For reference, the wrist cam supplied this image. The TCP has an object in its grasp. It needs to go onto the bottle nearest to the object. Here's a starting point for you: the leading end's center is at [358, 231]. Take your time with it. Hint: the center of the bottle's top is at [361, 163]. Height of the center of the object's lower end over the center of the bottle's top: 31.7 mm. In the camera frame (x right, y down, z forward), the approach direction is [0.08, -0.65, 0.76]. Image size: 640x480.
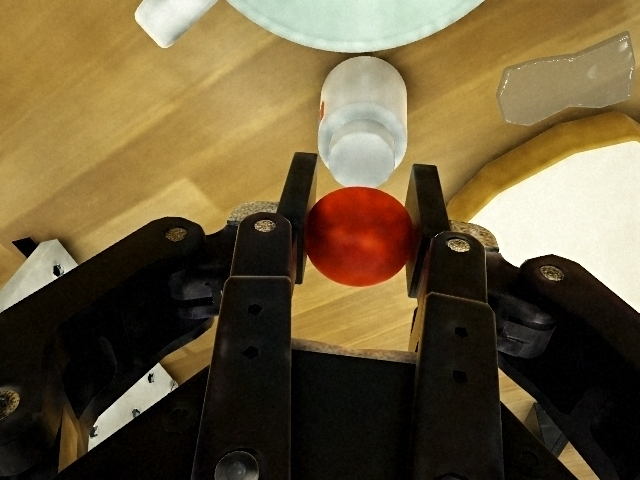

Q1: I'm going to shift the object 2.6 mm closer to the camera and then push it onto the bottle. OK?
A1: No. Swing the object's back end 2.7° farther from the camera, pivoting on its leading end. Then make that move, and slide it straight on.
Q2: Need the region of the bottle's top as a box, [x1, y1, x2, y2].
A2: [327, 132, 395, 191]
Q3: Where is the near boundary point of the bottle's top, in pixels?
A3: [362, 132]
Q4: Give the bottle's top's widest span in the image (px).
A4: 69
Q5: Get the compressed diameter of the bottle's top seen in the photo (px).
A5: 59
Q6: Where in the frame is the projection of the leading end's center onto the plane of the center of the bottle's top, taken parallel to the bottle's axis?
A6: [360, 170]
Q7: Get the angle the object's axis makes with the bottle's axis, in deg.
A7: 2.8
